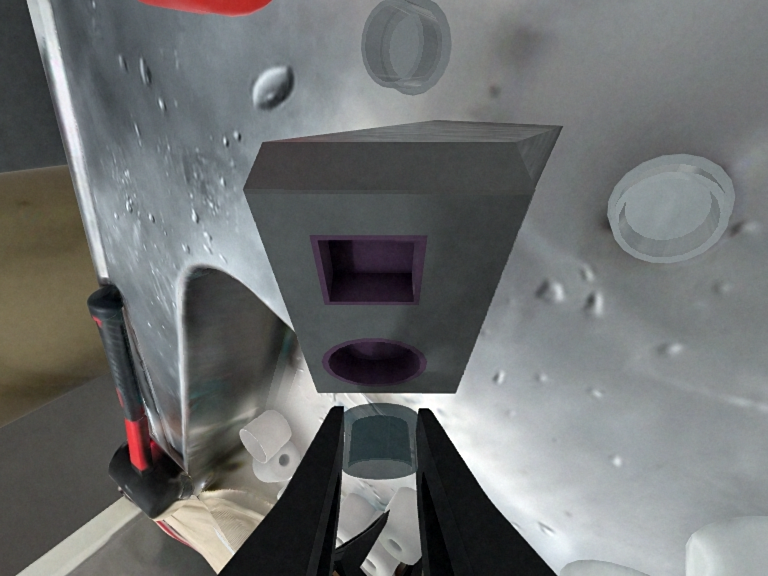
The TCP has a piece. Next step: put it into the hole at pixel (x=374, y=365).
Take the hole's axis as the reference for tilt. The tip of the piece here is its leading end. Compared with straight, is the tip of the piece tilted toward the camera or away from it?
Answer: The tip is tilted 3° away from the camera.
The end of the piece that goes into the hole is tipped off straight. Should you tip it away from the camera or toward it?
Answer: toward
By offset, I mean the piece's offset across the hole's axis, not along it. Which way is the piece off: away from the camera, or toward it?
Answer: away
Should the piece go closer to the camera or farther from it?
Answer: Closer
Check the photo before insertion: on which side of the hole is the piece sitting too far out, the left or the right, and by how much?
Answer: The right, 1.8 mm
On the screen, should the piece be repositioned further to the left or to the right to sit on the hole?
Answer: It should be repositioned further to the left.
